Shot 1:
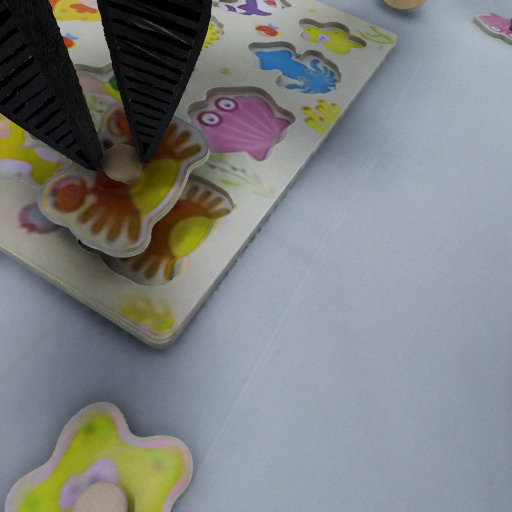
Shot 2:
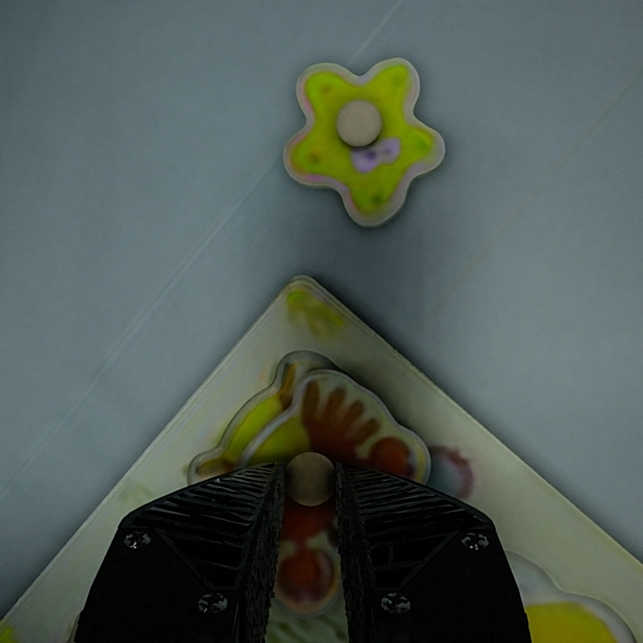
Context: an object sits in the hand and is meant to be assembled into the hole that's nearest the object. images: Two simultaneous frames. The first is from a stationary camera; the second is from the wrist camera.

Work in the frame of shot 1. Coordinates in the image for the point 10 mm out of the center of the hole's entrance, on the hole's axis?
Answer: (157, 200)
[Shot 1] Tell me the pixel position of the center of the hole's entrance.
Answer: (159, 216)
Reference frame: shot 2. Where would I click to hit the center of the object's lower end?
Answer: (314, 489)
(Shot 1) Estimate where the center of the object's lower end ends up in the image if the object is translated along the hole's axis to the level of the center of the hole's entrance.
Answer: (133, 209)
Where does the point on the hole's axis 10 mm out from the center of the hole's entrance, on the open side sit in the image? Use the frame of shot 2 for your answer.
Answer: (285, 466)
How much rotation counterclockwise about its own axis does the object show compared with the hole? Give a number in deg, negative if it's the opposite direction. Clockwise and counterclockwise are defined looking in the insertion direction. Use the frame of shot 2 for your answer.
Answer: +4
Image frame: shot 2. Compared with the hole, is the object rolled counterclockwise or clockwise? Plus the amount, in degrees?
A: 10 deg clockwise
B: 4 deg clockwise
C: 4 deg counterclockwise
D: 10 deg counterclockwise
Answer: C
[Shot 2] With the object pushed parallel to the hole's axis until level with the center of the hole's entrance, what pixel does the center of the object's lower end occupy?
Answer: (325, 478)
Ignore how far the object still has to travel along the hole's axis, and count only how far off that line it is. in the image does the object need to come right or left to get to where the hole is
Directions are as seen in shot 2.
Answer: left
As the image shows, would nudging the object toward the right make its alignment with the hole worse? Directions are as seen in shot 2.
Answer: Yes
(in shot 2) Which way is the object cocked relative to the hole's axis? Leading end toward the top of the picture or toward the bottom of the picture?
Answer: down
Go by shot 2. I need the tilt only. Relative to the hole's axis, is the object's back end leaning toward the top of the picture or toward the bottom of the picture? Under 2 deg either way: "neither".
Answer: up
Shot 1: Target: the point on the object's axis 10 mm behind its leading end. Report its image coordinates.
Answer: (119, 160)
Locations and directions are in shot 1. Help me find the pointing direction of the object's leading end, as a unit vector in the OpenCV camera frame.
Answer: [-0.04, 0.33, 0.94]
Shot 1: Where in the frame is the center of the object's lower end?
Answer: (128, 176)
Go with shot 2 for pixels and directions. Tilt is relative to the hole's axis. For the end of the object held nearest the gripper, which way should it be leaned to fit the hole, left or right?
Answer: left
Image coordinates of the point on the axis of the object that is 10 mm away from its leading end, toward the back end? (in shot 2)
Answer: (315, 488)
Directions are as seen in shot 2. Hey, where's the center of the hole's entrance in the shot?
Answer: (292, 461)
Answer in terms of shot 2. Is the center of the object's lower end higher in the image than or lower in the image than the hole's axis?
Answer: lower
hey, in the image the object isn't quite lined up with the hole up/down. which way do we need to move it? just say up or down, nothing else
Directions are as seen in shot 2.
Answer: up
